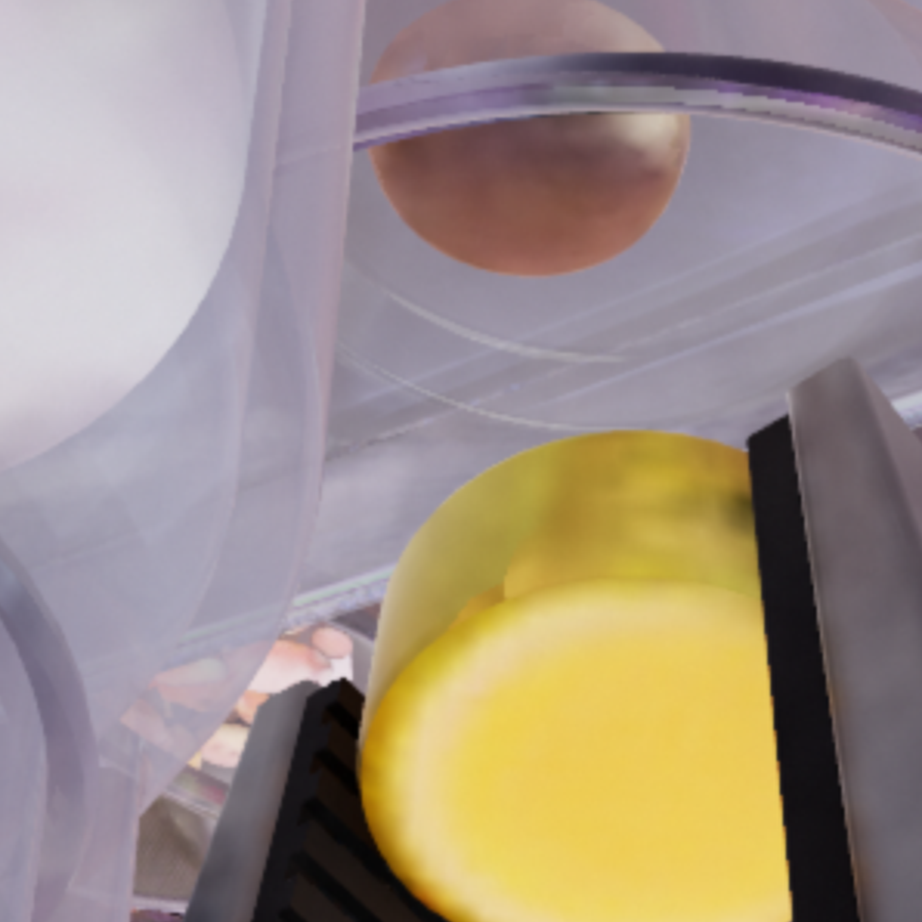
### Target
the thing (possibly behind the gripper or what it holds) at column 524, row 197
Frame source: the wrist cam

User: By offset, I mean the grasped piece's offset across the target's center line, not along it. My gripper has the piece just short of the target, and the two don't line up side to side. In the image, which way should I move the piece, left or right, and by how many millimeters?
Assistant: Left, 6.3 mm

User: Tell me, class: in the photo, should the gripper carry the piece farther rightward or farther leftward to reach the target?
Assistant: It should carry it farther leftward.

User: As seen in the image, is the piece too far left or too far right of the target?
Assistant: Too far right

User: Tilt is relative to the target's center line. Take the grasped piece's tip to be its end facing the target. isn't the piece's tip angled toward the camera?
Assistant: no

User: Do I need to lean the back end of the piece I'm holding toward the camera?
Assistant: No.

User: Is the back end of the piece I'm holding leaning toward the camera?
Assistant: Yes.

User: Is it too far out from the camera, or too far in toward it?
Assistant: Too far out from the camera, 8.5 mm.

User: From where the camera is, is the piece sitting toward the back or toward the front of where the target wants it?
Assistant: back

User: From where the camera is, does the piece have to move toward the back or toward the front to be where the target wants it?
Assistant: front
